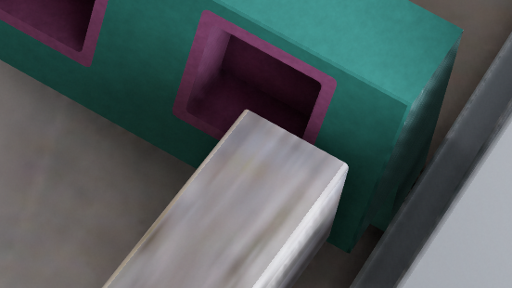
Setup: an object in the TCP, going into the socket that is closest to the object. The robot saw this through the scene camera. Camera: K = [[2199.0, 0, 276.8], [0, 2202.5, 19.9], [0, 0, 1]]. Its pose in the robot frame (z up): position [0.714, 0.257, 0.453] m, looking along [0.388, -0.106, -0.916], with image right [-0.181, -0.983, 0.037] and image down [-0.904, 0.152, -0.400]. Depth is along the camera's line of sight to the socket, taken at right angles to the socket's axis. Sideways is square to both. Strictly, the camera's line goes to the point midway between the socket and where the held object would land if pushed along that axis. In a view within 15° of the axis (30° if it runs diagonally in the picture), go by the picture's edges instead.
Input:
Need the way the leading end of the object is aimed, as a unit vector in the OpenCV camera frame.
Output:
[0.49, -0.60, 0.63]
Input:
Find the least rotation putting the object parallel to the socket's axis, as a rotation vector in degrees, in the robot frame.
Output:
[5, 4, 2]
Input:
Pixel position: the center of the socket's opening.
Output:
(252, 97)
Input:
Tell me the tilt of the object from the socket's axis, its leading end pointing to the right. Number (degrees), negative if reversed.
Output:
1
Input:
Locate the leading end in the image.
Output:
(287, 174)
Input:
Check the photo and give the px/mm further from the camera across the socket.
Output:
3.7
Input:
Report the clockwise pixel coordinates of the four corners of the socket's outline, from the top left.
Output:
(212, 23), (322, 83), (290, 169), (184, 110)
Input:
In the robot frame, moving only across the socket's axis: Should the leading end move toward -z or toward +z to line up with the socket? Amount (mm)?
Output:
+z, 3.3 mm
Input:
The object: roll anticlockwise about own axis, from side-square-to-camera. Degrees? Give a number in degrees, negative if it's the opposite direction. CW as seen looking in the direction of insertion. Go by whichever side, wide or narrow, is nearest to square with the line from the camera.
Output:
14
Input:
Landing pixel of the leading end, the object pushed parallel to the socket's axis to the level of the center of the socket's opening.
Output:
(308, 144)
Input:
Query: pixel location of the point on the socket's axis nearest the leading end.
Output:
(229, 126)
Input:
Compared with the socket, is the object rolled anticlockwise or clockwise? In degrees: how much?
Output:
anticlockwise, 3°
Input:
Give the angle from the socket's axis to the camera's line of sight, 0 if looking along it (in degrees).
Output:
46°
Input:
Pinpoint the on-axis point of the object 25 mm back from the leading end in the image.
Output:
(218, 264)
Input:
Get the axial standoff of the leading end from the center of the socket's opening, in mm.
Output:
9.4 mm
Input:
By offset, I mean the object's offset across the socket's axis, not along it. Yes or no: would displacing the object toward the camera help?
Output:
Yes
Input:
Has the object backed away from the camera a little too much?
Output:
Yes
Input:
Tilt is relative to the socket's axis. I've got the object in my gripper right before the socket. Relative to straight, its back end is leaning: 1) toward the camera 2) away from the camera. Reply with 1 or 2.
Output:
2
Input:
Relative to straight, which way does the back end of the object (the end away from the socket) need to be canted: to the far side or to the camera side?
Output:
Camera side
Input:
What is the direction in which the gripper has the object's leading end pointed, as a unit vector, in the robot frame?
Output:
[0.70, -0.64, -0.32]
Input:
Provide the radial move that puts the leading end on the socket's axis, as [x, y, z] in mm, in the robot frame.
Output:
[9.8, 9.2, 3.3]
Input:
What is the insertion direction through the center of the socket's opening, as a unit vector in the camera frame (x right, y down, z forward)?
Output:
[0.44, -0.54, 0.72]
